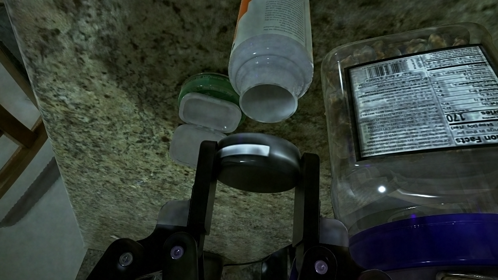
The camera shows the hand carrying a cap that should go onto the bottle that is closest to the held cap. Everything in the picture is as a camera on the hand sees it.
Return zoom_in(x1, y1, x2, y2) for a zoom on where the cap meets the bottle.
zoom_in(170, 40, 340, 210)
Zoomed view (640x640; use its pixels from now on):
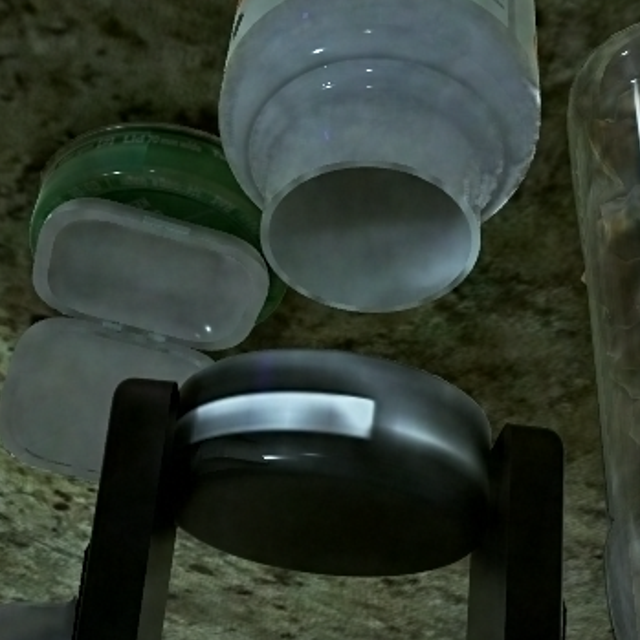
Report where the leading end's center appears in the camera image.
[332, 422]
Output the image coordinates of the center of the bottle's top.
[368, 242]
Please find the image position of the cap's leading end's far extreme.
[329, 480]
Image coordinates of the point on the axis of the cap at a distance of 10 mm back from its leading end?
[323, 495]
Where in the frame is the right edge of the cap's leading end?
[489, 439]
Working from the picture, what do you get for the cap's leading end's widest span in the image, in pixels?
317
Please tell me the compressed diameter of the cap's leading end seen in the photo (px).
132
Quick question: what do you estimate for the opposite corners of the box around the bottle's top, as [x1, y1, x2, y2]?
[259, 159, 480, 312]
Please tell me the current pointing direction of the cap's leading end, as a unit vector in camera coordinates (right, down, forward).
[0.12, -0.88, 0.45]
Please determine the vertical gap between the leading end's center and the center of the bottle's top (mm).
31.1
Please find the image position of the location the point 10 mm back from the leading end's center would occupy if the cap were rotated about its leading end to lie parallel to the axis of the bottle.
[326, 490]
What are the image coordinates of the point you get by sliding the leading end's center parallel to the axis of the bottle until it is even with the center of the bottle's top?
[347, 243]
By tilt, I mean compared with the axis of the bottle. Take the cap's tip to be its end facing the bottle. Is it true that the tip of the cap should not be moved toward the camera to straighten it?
Yes
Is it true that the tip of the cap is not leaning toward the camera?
No
